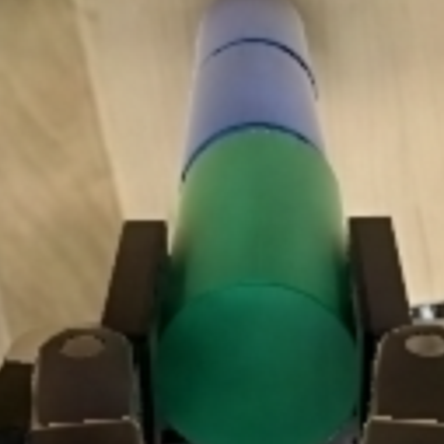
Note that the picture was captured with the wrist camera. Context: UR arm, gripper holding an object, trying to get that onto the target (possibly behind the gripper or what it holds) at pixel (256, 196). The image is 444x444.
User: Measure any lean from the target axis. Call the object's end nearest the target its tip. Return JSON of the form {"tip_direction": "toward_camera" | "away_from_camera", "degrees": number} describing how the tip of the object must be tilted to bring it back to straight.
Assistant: {"tip_direction": "away_from_camera", "degrees": 1.7}
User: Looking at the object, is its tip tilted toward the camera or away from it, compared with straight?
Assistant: toward
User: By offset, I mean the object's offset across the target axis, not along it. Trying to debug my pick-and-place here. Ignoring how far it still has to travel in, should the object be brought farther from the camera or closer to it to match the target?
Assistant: Farther
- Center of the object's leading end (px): [260, 204]
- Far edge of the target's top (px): [260, 267]
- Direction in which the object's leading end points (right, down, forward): [0.04, -0.42, 0.91]
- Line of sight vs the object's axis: 23.5 degrees
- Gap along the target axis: 0.0102 m
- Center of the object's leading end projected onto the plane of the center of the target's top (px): [259, 184]
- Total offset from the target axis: 0.0024 m
